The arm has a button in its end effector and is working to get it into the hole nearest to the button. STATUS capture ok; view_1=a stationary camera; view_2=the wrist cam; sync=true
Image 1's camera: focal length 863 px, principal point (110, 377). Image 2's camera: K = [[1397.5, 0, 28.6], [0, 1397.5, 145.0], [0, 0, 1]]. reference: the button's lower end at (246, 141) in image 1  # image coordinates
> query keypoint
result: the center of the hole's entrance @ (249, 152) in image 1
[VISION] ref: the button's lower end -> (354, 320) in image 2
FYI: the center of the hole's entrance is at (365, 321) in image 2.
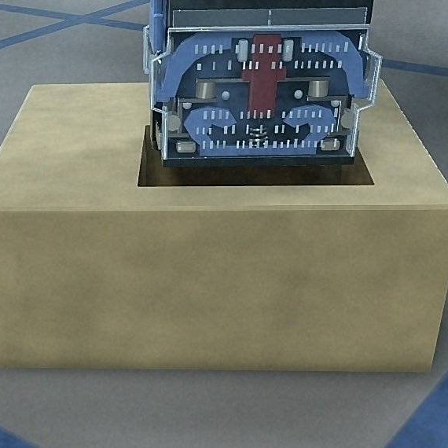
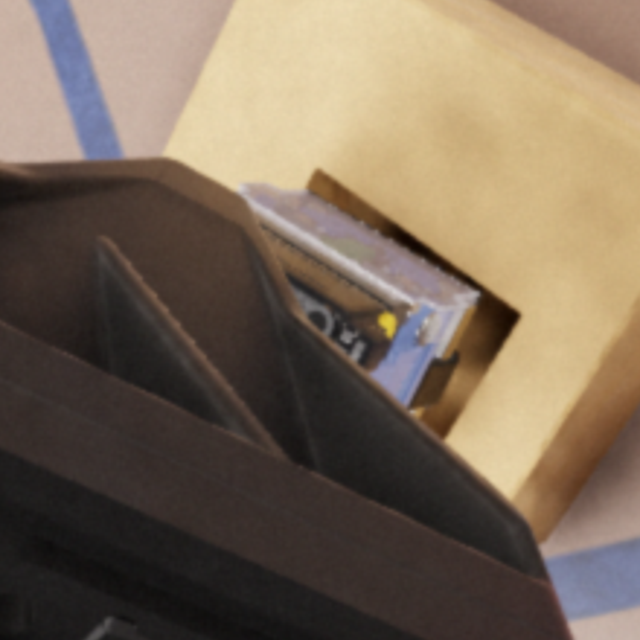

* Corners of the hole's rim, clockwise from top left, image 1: (145, 125), (346, 122), (375, 185), (137, 186)
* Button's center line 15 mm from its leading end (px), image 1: (252, 54)
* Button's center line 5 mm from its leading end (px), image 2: (337, 323)
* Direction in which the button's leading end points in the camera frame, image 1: [0.01, 0.85, 0.53]
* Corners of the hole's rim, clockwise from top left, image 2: (316, 166), (522, 314), (416, 486), (231, 328)

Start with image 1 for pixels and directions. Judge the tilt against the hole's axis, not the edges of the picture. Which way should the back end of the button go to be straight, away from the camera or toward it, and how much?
Toward the camera, 3.0 degrees.
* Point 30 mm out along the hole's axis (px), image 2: (249, 343)

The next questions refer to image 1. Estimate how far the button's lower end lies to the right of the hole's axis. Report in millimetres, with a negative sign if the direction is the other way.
-0.7

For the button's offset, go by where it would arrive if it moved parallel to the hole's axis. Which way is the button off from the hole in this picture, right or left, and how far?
Left, 0.7 mm

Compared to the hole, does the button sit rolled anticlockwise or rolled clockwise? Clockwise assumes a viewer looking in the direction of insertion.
Anticlockwise

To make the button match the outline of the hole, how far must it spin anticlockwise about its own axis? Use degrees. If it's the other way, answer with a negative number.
-4.9
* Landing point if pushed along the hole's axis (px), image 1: (245, 152)

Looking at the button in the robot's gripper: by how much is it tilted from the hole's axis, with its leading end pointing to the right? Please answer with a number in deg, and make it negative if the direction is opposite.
-1.0

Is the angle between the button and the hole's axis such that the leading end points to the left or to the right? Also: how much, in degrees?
1.0 degrees left
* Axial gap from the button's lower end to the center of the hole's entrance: 2.0 mm
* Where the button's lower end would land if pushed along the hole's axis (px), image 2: (361, 319)

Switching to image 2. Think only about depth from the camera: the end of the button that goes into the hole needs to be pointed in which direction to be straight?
Toward the camera

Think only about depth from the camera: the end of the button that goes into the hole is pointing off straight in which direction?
Away from the camera
